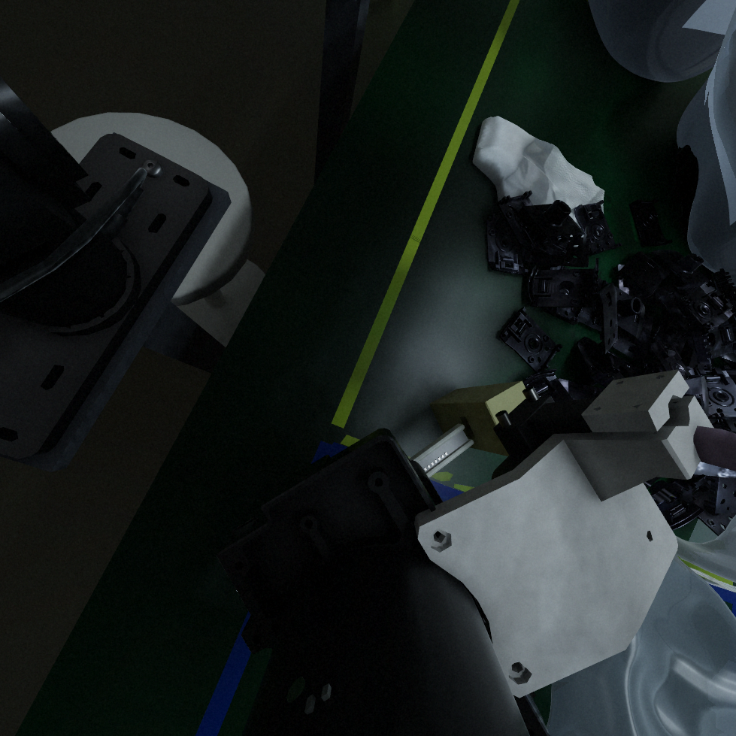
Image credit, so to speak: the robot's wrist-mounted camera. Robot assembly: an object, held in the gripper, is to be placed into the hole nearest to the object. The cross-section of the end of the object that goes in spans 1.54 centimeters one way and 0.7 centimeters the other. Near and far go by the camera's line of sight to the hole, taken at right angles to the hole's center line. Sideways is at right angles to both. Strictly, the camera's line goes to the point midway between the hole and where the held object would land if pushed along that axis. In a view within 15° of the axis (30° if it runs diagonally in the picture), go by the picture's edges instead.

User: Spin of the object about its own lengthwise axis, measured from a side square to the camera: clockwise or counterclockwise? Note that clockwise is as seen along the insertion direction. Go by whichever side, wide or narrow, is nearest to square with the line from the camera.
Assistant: clockwise
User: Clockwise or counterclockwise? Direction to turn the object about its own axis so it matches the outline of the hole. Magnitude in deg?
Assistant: 0°
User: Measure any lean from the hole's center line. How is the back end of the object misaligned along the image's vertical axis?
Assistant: Tilted down
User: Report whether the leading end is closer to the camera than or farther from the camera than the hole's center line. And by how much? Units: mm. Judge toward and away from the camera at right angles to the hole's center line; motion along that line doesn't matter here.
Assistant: 0.6 mm closer
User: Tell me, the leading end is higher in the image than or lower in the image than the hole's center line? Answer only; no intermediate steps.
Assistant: lower
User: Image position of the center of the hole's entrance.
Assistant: (467, 427)
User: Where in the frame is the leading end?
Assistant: (466, 432)
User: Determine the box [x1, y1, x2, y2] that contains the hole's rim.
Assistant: [459, 416, 476, 439]
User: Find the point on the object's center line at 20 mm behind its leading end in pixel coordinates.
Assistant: (443, 450)
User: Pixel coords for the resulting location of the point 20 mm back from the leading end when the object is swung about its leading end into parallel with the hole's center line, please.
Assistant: (442, 447)
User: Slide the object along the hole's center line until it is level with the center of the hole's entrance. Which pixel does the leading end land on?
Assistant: (470, 430)
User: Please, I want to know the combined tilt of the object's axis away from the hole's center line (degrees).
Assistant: 6
